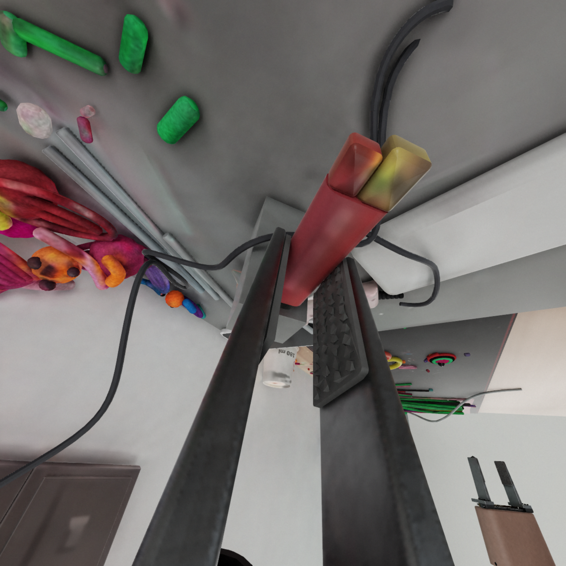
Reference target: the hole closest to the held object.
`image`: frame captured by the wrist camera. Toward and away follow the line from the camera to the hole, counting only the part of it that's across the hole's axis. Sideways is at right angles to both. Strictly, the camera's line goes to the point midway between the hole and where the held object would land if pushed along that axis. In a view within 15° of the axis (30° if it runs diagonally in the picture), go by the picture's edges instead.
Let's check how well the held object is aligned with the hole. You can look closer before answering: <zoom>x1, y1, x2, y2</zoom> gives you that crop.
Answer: <zoom>210, 180, 370, 340</zoom>
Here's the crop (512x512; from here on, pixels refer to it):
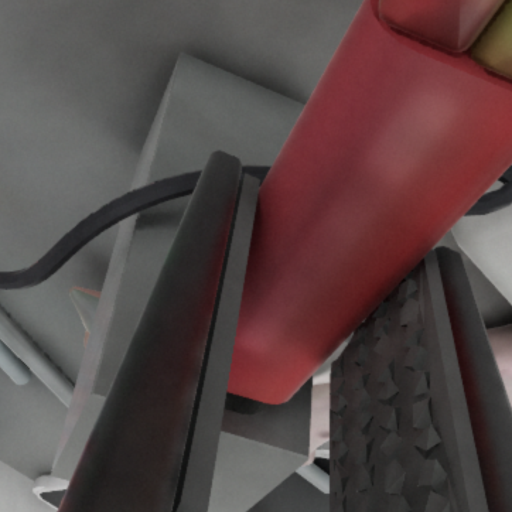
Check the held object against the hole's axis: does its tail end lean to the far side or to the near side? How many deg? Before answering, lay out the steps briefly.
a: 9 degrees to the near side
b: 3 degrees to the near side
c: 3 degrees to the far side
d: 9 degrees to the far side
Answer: Leading end at (234, 367)
50 mm back along its center line: (390, 155)
If it were straight, that would be at (407, 148)
The difference has a component of 15.2 px to the near side
At about 5.11 px/mm, that's 15.2 / 5.11 = 3.0 mm
Its tail end leans asin(3.0 / 50) = 3° that way, so its leading end points to the far side
Answer: b
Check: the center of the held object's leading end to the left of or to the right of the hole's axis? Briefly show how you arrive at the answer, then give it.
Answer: Leading end at (234, 367), hole at (207, 367)
Gap along the axis ≈ 4.5 mm
Pushed straight in, it lands at (224, 380)
Its miss has a component of 20.6 px right
Scale that way ≈ 5.97 px/mm
Offset = 20.6 / 5.97 = 3.5 mm
Answer: right
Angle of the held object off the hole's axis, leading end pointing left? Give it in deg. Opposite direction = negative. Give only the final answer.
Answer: -1
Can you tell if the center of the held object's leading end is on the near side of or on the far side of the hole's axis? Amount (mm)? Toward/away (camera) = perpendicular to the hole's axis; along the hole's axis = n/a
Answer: 0.0 mm
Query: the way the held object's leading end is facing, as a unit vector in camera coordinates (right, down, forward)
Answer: [-0.33, 0.49, 0.80]
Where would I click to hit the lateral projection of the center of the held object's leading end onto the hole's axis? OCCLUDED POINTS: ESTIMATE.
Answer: (217, 354)
